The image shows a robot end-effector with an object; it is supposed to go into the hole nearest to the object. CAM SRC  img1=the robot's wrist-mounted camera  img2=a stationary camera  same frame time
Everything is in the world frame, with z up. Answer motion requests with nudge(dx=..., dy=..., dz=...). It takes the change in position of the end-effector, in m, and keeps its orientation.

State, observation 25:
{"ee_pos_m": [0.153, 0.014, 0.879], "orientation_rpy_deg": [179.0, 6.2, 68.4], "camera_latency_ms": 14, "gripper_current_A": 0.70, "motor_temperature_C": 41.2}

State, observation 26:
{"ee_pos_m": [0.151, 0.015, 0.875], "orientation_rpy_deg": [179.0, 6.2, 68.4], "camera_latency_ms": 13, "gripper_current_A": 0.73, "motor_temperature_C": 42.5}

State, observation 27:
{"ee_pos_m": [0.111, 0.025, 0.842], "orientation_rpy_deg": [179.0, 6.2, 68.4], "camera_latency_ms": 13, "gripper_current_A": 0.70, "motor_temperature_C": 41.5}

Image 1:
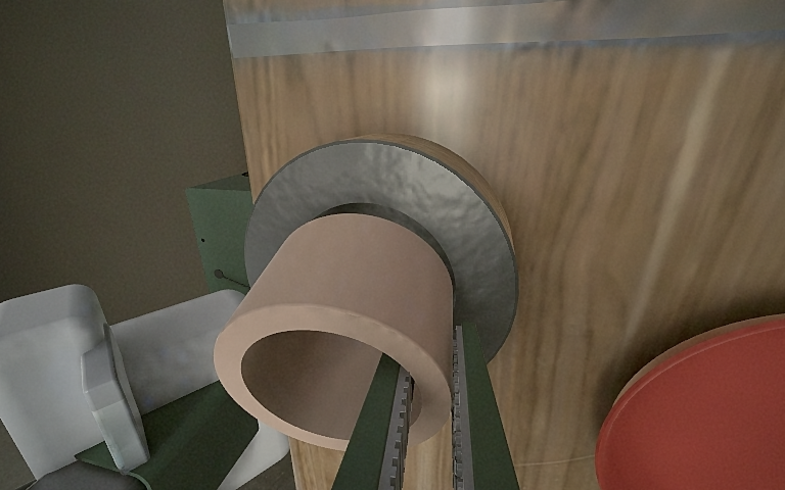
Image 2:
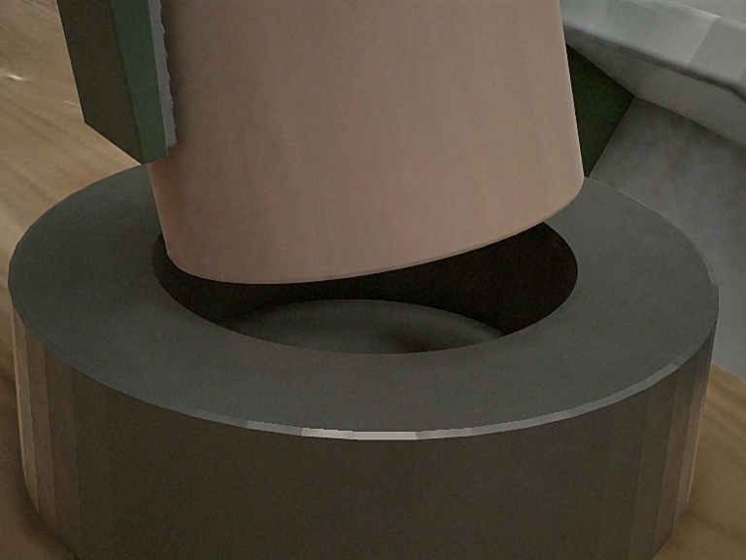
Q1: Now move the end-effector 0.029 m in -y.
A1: nudge(dx=0.000, dy=-0.029, dz=0.000)
